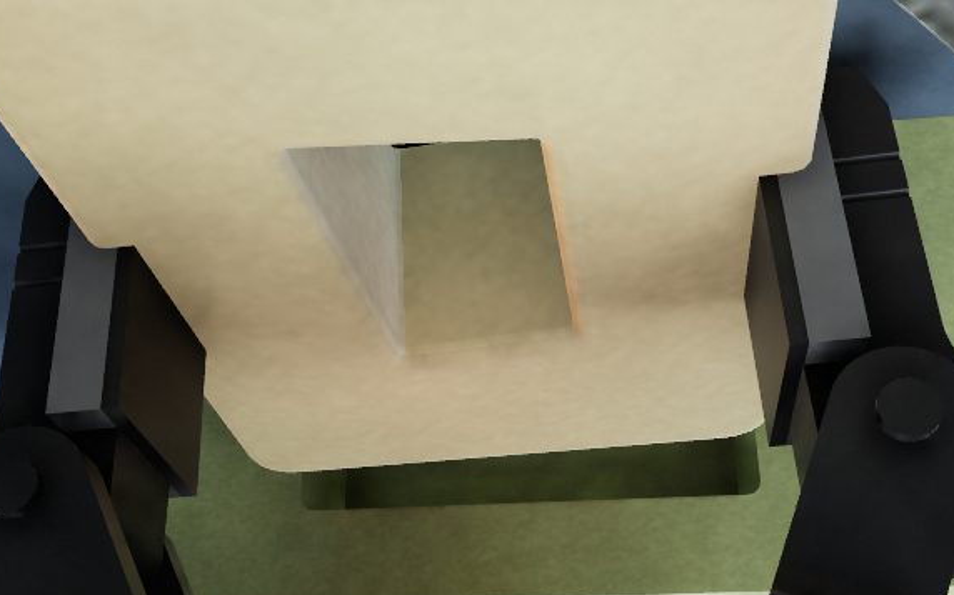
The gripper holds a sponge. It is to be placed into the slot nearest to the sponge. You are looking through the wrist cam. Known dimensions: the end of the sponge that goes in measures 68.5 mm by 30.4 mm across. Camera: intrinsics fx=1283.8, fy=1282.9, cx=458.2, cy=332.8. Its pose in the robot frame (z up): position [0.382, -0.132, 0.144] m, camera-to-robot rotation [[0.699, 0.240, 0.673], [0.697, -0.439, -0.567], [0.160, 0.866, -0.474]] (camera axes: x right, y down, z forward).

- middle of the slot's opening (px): (524, 407)
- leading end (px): (502, 357)
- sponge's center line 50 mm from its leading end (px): (465, 143)
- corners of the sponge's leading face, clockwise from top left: (278, 284), (719, 243), (750, 439), (273, 477)
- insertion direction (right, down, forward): [0.12, 0.46, 0.88]
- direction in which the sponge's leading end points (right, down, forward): [0.11, 0.46, 0.88]
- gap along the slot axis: 25 mm
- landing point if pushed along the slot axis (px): (516, 427)
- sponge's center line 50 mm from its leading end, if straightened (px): (458, 144)
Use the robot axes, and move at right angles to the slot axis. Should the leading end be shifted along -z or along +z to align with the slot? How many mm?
-z, 3 mm
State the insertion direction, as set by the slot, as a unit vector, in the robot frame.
[0.79, -0.62, 0.00]
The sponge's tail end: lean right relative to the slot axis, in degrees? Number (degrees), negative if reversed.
1
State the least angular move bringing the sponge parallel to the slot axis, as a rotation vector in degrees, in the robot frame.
[0, 0, 1]
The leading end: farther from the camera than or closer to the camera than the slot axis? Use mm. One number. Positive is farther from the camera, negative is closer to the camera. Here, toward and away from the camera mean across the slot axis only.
-3
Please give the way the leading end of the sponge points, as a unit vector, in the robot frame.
[0.78, -0.63, 0.00]
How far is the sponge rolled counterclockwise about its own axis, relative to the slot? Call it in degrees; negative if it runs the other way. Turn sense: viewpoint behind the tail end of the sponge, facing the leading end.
3
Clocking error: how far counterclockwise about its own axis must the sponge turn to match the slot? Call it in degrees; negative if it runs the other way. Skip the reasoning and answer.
-3
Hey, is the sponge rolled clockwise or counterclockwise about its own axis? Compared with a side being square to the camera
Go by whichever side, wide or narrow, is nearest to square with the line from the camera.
clockwise
